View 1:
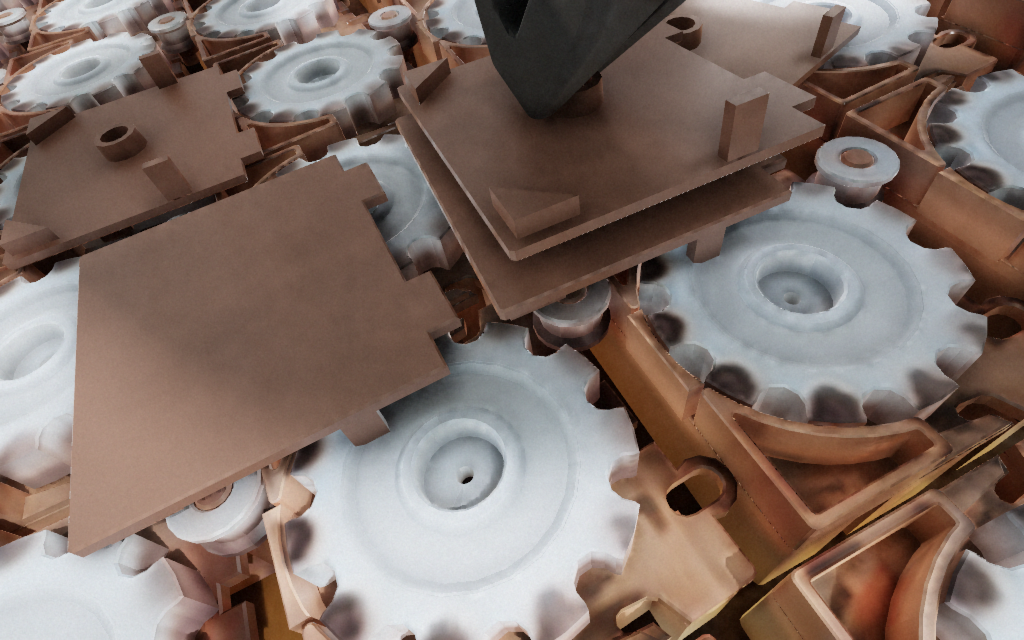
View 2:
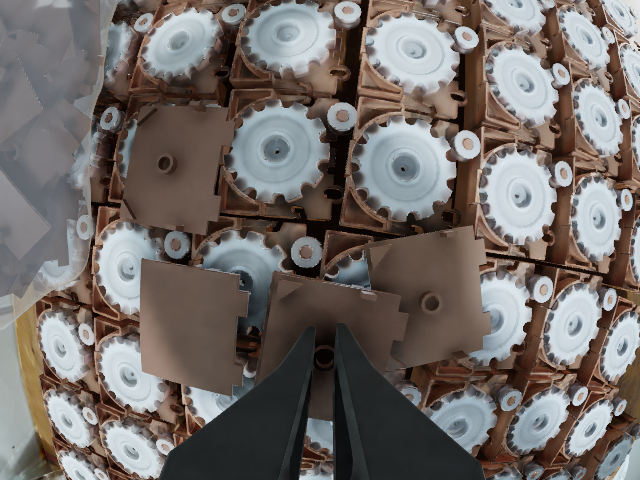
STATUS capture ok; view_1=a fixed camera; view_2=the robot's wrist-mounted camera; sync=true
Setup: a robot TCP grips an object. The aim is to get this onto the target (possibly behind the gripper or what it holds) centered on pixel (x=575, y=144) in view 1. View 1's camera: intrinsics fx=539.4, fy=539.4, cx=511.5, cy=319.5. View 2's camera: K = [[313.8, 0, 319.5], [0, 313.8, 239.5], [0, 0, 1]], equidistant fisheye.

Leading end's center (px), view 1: (587, 109)
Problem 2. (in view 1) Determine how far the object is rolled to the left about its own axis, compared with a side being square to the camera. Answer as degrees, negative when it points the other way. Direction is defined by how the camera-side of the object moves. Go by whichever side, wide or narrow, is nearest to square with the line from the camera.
-27
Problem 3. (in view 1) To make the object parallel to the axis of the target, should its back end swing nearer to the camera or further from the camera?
Nearer
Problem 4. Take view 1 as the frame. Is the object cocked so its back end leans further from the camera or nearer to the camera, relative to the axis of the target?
Further
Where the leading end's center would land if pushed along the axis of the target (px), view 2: (331, 351)
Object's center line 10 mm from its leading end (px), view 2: (331, 365)
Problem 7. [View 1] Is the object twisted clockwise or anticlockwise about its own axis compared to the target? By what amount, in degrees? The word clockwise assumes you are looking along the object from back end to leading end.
1 deg anticlockwise
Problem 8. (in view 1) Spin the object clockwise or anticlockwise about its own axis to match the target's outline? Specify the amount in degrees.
1 deg clockwise
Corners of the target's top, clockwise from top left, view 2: (272, 269), (403, 295), (370, 417), (251, 394)
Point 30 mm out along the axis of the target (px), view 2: (321, 385)
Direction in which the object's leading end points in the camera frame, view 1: [0.15, 0.66, 0.74]
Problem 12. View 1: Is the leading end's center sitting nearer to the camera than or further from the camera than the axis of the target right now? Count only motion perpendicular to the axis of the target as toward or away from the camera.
Further
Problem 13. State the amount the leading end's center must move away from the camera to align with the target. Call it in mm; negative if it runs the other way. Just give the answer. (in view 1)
-1.7
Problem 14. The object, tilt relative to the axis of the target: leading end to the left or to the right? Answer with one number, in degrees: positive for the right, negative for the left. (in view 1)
1
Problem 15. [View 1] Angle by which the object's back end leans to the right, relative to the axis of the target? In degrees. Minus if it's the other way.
-1
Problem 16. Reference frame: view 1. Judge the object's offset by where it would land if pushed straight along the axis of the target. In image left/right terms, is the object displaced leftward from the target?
No
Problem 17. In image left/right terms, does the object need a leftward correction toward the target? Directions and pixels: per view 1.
Yes
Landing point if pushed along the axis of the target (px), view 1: (588, 137)
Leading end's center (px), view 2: (330, 356)
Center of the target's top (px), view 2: (323, 350)
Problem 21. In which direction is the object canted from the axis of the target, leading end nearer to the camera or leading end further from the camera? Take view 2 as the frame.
Further
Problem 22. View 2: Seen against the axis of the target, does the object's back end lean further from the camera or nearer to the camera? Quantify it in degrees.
4 deg nearer
